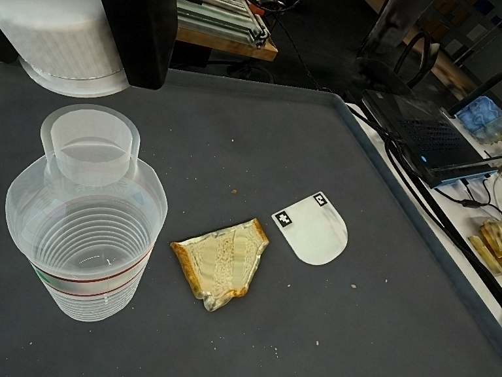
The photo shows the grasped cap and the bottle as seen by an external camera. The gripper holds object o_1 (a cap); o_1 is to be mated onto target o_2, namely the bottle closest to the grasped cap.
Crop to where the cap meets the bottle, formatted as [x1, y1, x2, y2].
[0, 0, 280, 280]
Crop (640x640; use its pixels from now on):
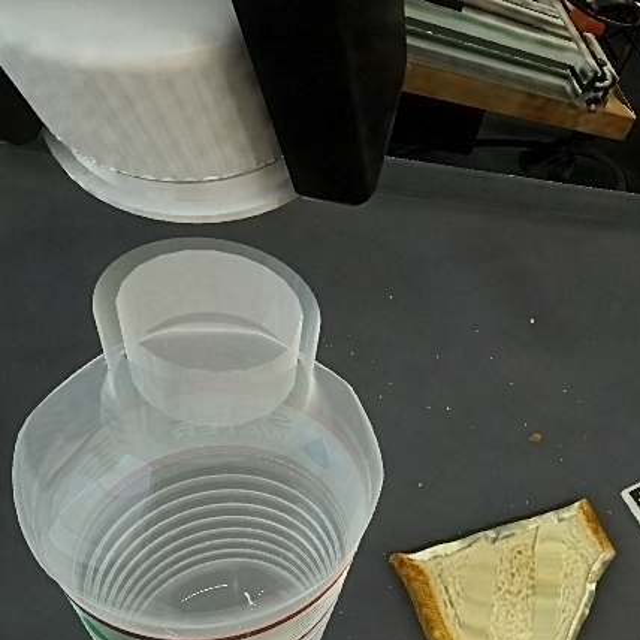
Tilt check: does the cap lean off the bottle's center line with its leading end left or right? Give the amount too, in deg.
17 degrees right
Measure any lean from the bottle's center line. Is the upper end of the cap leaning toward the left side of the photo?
Yes
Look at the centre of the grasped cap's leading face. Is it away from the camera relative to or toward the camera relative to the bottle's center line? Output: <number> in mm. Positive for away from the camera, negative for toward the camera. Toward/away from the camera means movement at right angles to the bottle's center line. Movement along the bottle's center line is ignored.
-0.1
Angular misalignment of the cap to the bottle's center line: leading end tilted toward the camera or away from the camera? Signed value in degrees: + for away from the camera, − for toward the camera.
8
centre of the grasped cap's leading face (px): (207, 118)
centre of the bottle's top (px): (215, 307)
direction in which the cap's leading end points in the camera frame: [-0.19, 0.36, 0.91]
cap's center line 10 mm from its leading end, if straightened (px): (203, 17)
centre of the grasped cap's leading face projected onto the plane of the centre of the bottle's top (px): (214, 308)
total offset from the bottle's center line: 0.3 mm
